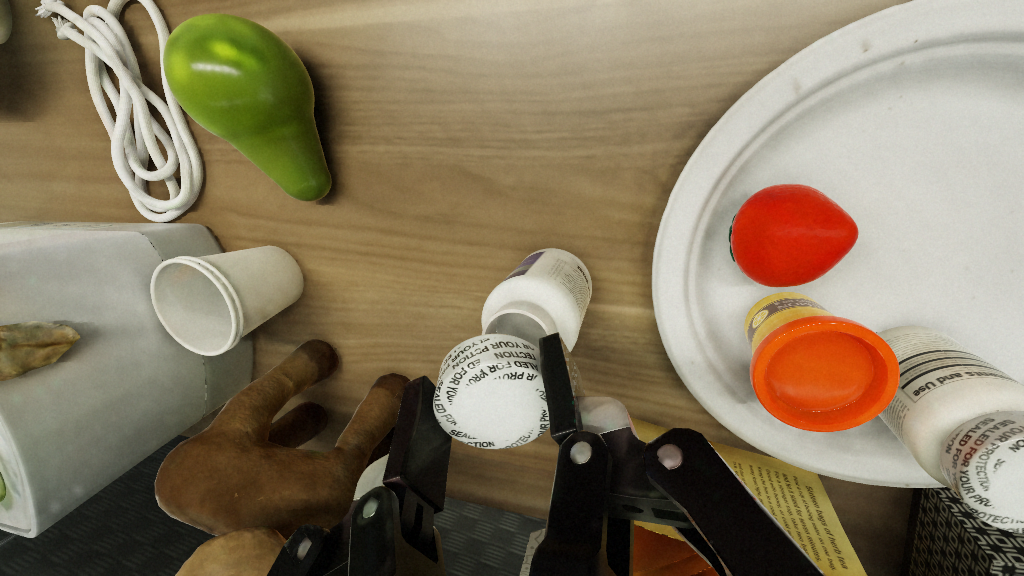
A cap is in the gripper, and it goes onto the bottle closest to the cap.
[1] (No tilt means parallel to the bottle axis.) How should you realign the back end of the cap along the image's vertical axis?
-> Tilt it up
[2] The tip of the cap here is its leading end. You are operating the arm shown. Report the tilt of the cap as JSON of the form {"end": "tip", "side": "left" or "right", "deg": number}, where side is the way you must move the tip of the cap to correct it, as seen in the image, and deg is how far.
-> {"end": "tip", "side": "right", "deg": 16.9}
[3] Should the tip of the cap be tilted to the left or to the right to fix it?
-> The tip should be tilted to the right.
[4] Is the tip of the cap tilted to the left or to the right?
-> The tip is tilted to the left.
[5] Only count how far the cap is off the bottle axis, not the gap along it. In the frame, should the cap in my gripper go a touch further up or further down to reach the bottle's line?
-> down
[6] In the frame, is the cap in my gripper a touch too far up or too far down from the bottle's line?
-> up
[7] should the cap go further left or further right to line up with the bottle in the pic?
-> further left
